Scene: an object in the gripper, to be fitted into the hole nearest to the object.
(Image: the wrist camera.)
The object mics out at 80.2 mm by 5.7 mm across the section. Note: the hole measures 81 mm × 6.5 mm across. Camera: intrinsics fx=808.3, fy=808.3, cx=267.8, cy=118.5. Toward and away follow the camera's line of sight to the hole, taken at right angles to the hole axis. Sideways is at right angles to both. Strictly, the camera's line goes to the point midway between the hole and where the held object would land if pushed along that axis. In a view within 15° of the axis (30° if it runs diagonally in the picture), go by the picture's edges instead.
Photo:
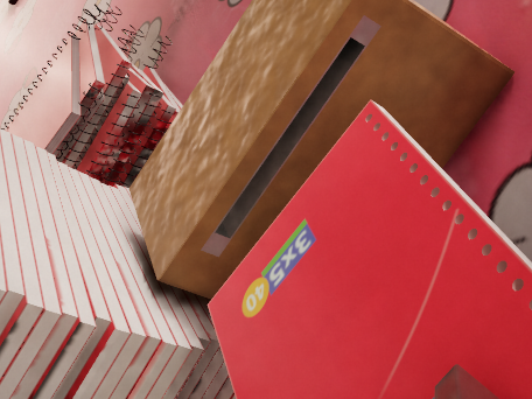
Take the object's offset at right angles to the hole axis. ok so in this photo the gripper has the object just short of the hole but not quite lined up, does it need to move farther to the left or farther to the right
farther to the right
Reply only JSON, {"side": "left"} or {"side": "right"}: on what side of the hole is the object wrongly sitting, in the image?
{"side": "left"}
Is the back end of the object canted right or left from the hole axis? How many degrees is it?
1.3° left
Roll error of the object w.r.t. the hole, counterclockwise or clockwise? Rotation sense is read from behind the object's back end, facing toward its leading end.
Clockwise
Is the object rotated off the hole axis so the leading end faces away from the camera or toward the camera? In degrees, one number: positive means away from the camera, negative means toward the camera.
4.6
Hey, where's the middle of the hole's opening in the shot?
(287, 141)
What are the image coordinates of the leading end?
(293, 209)
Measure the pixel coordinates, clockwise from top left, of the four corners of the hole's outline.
(350, 37), (365, 46), (229, 238), (214, 232)
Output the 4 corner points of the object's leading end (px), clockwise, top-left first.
(370, 99), (384, 108), (222, 311), (207, 304)
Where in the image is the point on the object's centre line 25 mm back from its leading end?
(319, 255)
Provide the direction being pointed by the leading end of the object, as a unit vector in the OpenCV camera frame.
[-0.25, -0.40, 0.88]
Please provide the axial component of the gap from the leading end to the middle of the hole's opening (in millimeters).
32
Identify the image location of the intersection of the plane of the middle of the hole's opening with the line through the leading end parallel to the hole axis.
(261, 156)
